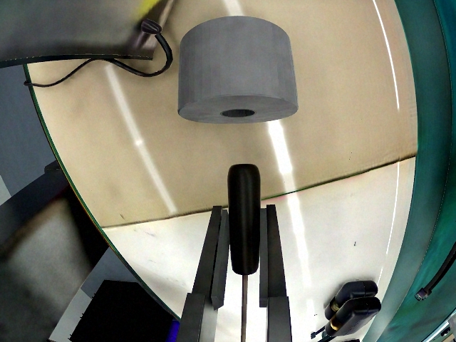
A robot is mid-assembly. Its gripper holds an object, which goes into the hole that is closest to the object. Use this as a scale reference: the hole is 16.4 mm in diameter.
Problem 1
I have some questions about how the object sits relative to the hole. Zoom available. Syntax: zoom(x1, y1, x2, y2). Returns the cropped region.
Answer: zoom(110, 50, 360, 300)
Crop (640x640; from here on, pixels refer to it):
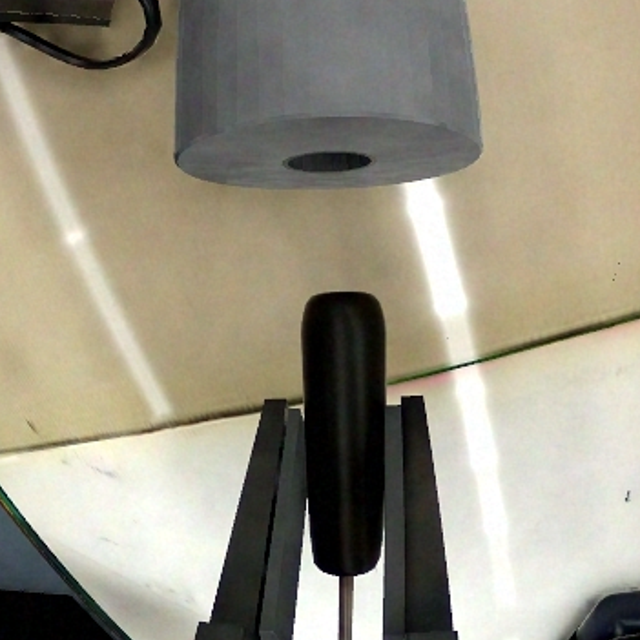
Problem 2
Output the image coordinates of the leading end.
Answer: x=342, y=293
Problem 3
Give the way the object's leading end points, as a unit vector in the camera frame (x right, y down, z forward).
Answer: [-0.02, -1.00, 0.04]
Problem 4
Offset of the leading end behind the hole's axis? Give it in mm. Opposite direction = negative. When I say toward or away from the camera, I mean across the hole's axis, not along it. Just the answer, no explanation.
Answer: -5.3
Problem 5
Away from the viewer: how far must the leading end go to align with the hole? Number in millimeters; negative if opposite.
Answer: 5.3
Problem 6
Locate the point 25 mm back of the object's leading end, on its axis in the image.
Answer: x=345, y=428
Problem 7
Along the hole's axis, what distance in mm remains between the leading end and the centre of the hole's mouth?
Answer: 25.7 mm
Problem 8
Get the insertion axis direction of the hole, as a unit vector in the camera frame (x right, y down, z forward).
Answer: [-0.03, -1.00, -0.04]
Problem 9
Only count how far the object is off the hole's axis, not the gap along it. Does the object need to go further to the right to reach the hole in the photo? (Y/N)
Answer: N
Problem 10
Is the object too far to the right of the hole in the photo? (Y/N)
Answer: Y
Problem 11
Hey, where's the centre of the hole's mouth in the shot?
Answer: x=329, y=162
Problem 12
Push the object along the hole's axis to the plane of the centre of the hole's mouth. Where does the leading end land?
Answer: x=337, y=156
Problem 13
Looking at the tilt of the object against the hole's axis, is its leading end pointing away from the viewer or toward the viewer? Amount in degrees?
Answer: 5° away
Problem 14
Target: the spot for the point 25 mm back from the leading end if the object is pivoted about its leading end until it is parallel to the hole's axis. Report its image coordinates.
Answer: x=345, y=425
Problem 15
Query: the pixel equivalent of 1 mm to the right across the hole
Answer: 5.1
